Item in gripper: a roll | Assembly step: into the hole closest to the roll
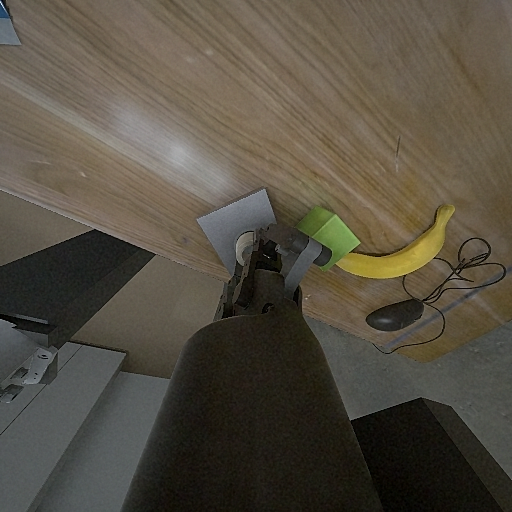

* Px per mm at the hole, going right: 0.7
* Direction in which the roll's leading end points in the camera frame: [-0.09, -0.56, 0.82]

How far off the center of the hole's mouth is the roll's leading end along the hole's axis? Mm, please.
Hard to tell from this far: about 0 to 12 mm. A closer look would help.
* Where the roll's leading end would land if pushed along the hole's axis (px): [251, 243]
